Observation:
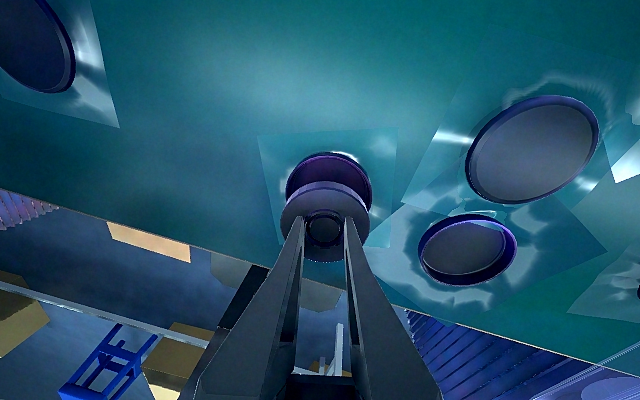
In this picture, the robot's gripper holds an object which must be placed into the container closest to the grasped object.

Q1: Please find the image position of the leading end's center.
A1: (325, 218)
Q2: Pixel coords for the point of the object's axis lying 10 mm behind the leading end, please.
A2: (324, 227)
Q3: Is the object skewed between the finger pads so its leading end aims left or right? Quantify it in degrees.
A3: Left, 0.3°
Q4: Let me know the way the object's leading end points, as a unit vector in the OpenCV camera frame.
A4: [0.04, -0.45, 0.89]
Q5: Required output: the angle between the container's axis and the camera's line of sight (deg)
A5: 27.1°
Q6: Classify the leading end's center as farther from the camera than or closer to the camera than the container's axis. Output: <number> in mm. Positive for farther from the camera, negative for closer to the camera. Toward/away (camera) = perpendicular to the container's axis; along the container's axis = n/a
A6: 7.6
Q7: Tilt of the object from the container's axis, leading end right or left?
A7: Left
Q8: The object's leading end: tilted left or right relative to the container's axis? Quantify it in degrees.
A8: Left, 4.7°
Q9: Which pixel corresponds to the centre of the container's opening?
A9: (327, 198)
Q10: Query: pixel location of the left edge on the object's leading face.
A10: (284, 212)
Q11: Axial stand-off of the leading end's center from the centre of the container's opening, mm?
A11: 15.1 mm
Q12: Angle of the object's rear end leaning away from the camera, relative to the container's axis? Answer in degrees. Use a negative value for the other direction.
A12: -1.3
